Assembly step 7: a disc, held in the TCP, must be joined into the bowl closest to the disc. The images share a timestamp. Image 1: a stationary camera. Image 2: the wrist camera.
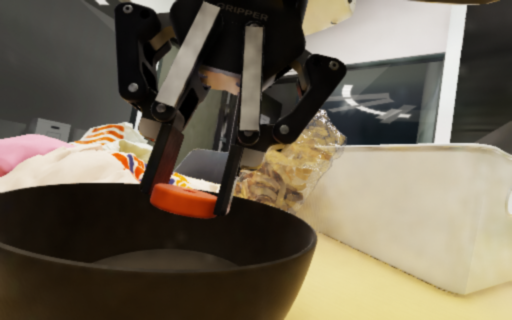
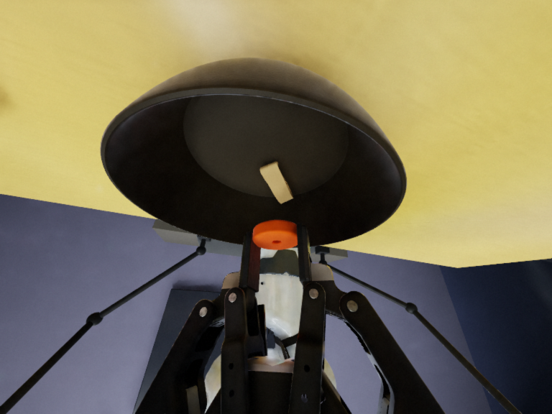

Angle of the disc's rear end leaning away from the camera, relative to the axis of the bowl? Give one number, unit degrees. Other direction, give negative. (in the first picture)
+2
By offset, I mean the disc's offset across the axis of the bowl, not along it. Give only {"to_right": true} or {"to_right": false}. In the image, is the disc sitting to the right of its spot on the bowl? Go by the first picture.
{"to_right": true}
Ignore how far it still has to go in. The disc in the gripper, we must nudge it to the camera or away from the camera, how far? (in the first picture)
Away from the camera, 21 mm.
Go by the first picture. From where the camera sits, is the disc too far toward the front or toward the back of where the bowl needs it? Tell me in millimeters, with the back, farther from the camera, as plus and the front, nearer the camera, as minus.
-21 mm
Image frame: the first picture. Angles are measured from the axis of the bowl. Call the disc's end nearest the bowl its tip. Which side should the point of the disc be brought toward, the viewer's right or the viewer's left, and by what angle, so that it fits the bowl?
The viewer's right, 7°
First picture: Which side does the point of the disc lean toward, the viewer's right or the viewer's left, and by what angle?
The viewer's left, 7°
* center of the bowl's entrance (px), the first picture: (182, 205)
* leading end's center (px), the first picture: (184, 209)
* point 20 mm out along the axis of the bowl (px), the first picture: (188, 174)
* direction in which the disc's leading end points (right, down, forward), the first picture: [-0.26, 0.96, -0.11]
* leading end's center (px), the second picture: (276, 230)
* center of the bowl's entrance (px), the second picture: (259, 216)
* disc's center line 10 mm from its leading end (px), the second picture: (276, 242)
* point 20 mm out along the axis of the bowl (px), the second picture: (256, 245)
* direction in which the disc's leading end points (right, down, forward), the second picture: [-0.01, -0.84, 0.54]
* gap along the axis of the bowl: 3 mm
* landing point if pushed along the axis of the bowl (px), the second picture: (276, 227)
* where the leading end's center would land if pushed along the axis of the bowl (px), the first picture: (183, 213)
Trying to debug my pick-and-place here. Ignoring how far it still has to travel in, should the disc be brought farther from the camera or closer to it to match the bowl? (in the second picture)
Closer
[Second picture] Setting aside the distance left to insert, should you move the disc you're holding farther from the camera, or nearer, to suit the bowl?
Nearer
